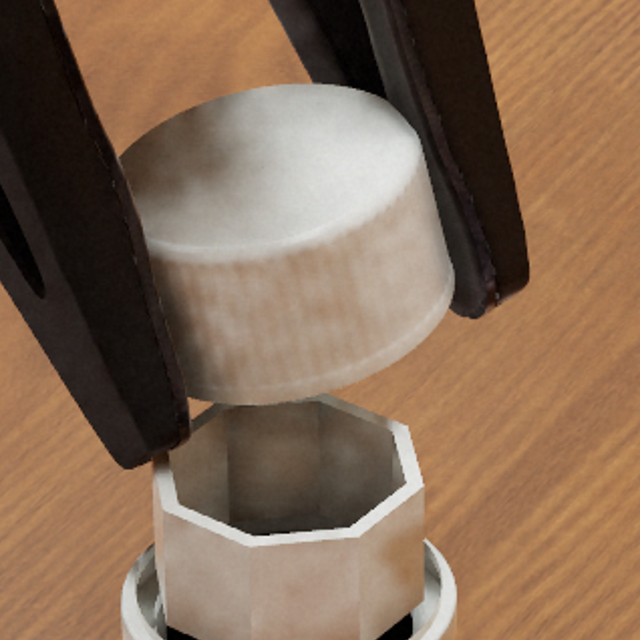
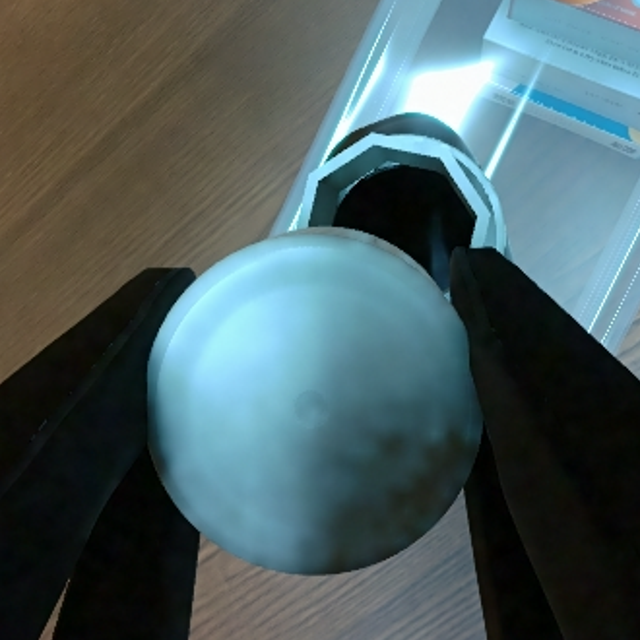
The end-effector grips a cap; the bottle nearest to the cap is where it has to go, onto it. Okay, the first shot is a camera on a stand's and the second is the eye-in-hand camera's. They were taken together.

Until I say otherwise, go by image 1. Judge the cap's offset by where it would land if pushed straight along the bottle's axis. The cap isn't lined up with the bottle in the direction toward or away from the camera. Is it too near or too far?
Too far
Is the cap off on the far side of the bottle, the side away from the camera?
Yes
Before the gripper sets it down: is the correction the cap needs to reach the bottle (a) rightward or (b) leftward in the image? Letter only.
b
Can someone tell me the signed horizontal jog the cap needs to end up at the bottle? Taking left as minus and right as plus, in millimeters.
-0.7 mm
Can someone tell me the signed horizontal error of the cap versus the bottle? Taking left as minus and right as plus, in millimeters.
+0.7 mm
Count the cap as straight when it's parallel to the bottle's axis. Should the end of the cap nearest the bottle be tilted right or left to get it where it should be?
left
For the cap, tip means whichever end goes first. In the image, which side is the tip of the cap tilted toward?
Right
